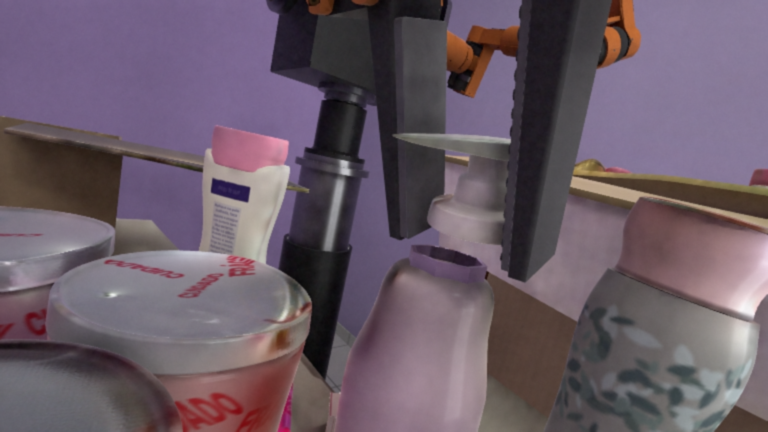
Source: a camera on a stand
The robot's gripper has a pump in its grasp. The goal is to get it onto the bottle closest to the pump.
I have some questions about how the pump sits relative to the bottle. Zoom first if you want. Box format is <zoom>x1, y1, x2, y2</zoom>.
<zoom>360, 80, 610, 330</zoom>
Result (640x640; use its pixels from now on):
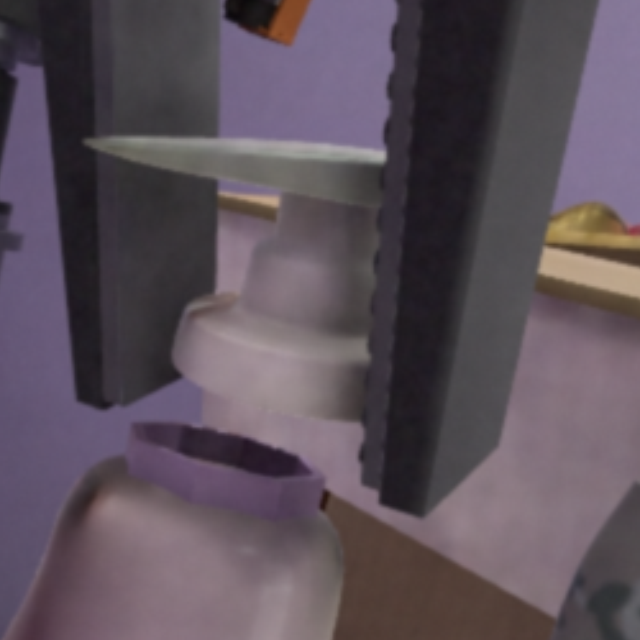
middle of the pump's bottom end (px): (295, 379)
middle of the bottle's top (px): (225, 447)
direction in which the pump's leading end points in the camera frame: [-0.09, 0.95, 0.29]
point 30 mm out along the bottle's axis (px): (280, 223)
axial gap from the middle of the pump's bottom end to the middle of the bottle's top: 1.16 cm
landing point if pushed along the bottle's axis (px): (273, 468)
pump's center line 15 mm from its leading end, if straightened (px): (326, 260)
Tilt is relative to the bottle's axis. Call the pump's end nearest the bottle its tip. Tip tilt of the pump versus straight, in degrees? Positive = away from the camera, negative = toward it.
+10°
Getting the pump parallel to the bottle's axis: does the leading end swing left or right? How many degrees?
5° left
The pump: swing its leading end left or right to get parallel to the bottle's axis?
left
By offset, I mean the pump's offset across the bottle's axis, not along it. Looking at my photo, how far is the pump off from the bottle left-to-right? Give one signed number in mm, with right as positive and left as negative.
+6.4 mm
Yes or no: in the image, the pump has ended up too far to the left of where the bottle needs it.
No
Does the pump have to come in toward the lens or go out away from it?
out
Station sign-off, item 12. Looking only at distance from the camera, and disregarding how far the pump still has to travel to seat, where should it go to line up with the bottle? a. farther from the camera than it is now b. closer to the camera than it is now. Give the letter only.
a
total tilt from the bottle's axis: 11°
